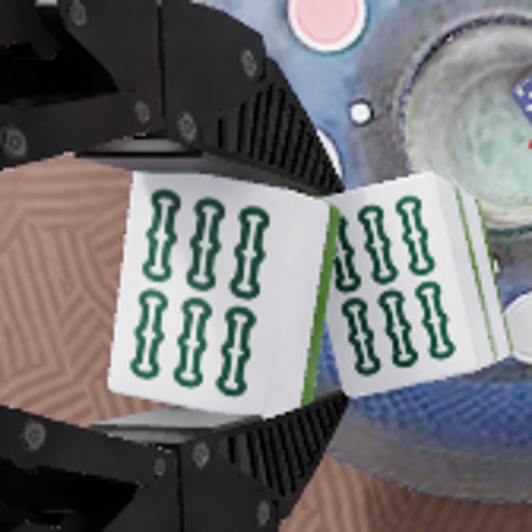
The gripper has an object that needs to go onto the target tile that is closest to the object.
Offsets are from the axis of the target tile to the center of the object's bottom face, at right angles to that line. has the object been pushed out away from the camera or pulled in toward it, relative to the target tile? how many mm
pushed out away from the camera, 31.4 mm
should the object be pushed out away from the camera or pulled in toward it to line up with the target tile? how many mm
pulled in toward the camera, 31.4 mm
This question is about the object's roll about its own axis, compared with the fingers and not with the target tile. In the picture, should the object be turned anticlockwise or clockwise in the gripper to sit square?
anticlockwise
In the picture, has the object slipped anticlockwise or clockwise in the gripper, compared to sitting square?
clockwise
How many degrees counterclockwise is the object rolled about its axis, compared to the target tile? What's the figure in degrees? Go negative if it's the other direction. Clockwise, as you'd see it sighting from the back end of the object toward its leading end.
-23
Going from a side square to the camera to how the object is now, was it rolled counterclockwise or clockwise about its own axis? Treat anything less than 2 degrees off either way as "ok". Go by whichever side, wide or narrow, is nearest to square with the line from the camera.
clockwise
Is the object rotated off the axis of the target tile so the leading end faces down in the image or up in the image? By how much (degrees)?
0 degrees
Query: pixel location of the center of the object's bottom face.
(257, 294)
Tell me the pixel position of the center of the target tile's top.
(387, 286)
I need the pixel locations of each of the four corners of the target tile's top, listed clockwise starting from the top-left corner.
(294, 202), (434, 168), (480, 371), (342, 400)
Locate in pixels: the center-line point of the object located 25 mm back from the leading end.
(198, 293)
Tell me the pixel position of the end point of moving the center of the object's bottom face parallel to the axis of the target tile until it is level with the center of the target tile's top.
(264, 294)
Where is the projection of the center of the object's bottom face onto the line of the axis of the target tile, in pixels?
(383, 286)
